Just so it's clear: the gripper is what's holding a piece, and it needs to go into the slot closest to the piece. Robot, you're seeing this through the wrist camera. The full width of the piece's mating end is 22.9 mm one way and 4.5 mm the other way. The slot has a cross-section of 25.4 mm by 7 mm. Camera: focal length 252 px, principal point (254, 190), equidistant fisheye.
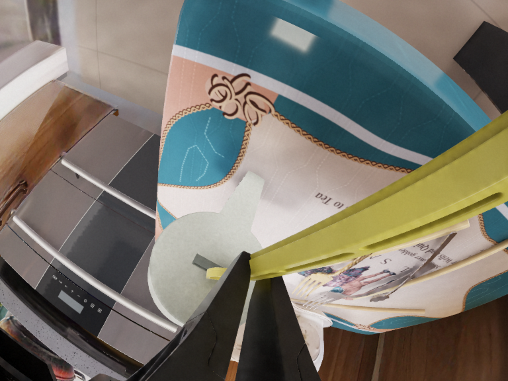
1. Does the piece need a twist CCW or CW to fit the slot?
It needs an 18° twist CW.
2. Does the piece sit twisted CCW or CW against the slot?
It sits twisted 18° CCW.
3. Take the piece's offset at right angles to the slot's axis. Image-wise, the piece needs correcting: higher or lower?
Higher
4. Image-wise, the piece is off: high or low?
Low
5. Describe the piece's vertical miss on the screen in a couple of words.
Too far down
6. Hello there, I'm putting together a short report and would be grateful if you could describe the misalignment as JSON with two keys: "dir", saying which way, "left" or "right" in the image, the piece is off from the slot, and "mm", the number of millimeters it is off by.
{"dir": "right", "mm": 5.5}
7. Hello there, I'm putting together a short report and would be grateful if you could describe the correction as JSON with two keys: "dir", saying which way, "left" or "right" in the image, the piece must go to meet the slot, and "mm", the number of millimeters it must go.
{"dir": "left", "mm": 5.5}
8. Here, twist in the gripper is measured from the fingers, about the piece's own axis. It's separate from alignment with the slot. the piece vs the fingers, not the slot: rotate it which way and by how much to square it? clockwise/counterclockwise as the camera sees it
clockwise, 14°
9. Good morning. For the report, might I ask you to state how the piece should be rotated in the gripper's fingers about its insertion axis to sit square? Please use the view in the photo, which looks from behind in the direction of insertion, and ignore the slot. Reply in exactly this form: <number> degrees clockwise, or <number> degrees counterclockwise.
14 degrees clockwise
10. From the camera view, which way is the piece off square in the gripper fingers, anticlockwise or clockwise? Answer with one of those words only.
anticlockwise
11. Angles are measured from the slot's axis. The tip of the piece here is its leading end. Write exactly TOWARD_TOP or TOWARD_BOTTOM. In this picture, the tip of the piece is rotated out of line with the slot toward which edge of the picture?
TOWARD_TOP
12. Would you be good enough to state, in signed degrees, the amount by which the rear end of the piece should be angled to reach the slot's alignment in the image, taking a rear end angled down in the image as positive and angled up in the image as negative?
-6°
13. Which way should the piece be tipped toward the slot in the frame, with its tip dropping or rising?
dropping
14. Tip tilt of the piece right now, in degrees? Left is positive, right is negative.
-2°
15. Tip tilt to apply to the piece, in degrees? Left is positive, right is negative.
+2°
